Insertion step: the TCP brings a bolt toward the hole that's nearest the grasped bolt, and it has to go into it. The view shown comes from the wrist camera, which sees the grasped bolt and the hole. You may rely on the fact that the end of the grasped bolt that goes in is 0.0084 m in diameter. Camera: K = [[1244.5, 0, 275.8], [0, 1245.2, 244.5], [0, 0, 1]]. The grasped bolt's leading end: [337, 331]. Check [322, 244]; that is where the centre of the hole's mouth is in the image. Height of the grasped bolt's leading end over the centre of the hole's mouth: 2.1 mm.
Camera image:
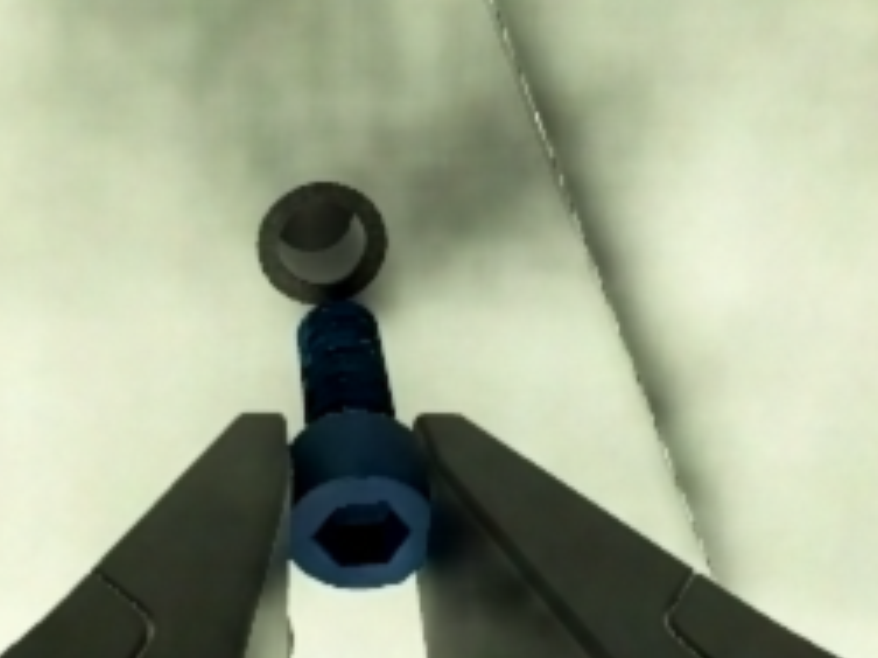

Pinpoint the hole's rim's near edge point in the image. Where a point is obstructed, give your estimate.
[309, 204]

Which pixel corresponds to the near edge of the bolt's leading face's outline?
[326, 298]

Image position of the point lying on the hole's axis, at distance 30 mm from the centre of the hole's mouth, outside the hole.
[365, 378]

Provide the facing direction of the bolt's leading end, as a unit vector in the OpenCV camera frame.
[-0.02, -0.50, 0.87]

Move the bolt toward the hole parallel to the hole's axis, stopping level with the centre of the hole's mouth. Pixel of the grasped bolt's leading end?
[335, 323]

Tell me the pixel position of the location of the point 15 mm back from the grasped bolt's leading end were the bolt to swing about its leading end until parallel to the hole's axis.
[357, 400]

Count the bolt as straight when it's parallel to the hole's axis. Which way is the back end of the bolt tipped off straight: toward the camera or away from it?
The back end is tipped away from the camera.

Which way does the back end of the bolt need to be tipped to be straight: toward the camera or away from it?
The back end needs to be tipped toward the camera.

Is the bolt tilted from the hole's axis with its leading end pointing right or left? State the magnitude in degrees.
6 degrees right

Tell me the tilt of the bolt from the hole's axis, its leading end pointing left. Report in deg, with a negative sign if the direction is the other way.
-6

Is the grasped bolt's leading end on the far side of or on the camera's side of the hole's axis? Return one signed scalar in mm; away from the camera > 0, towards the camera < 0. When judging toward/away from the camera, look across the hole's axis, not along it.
8.6

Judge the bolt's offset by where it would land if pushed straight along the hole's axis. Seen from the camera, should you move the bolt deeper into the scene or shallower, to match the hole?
Shallower

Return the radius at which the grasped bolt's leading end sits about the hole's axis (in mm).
8.7
